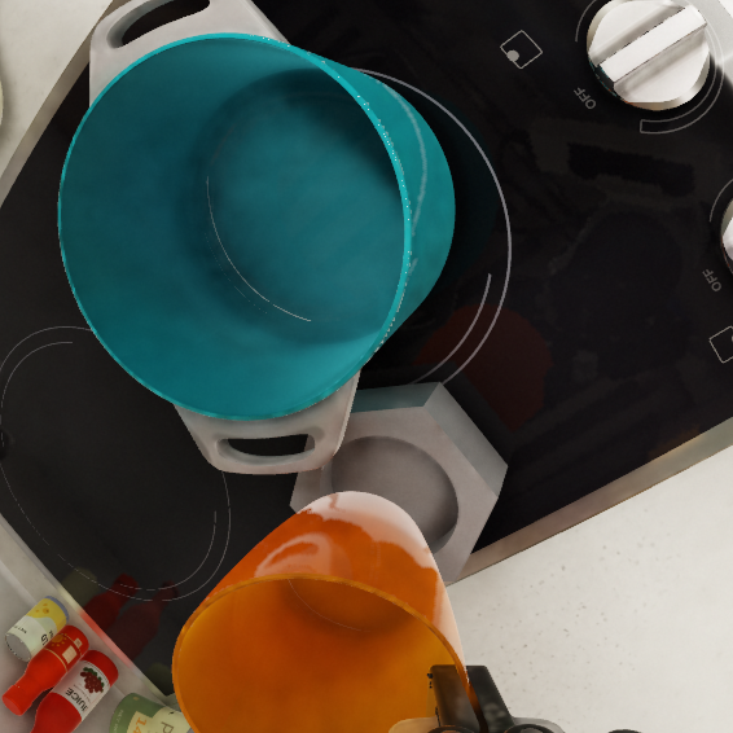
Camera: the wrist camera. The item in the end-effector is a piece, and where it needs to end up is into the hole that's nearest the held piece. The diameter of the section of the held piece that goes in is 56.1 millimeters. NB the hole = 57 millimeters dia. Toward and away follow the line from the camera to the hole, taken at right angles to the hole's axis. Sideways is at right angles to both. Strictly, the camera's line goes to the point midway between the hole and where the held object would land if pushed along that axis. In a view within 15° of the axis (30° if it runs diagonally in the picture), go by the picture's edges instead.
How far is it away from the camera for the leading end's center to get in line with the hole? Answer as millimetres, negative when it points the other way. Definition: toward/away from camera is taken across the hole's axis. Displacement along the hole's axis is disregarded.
-4

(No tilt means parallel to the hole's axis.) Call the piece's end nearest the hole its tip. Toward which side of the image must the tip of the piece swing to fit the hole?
Right

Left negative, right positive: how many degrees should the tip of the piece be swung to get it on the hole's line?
8°

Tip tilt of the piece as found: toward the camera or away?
As found, the tip is tilted 11° away from the camera.

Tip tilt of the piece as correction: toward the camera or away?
As correction, the tip should be tilted 11° toward the camera.
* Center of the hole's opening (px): (387, 502)
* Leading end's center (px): (356, 555)
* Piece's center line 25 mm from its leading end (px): (345, 593)
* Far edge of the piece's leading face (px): (326, 606)
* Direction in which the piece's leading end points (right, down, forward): [0.17, -0.44, 0.88]
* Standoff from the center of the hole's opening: 33 mm
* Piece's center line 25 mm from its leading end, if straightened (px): (330, 598)
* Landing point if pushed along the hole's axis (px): (383, 509)
